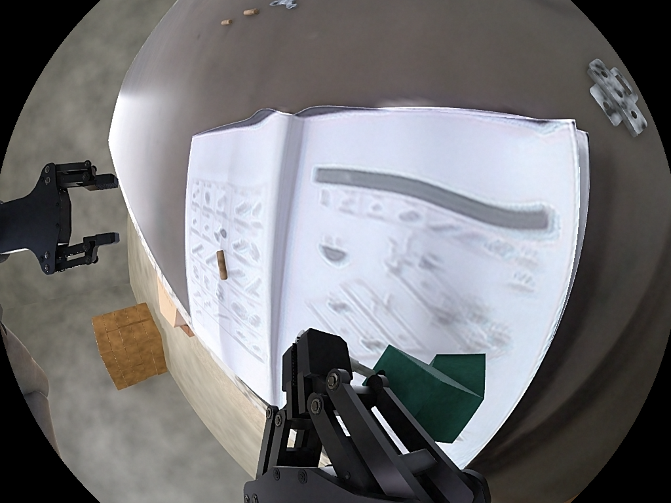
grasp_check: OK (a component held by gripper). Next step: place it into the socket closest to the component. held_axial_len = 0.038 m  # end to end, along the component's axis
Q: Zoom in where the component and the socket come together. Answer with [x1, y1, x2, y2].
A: [320, 330, 420, 430]
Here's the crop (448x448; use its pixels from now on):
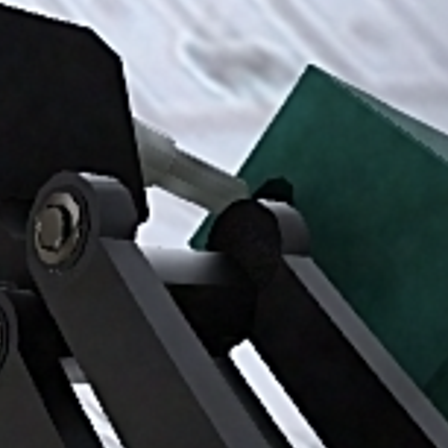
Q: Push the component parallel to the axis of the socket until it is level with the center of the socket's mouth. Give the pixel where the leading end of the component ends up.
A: [253, 207]
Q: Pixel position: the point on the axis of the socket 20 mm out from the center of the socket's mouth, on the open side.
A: [107, 138]
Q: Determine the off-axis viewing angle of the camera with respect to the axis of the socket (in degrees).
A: 54°
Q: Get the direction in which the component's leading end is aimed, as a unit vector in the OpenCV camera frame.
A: [0.81, 0.57, 0.18]
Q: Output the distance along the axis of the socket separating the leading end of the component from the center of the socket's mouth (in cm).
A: 0.27 cm
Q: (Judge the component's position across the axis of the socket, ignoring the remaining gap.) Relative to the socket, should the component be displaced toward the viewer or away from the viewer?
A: Toward the viewer
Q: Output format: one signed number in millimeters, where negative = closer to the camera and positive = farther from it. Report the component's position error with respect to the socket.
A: 2.5
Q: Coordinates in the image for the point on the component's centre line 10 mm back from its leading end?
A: [155, 161]
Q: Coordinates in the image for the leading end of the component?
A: [233, 198]
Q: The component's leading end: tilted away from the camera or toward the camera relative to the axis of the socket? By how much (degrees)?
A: toward, 1°
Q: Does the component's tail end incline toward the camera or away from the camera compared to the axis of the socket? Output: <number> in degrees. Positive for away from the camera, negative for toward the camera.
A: 1
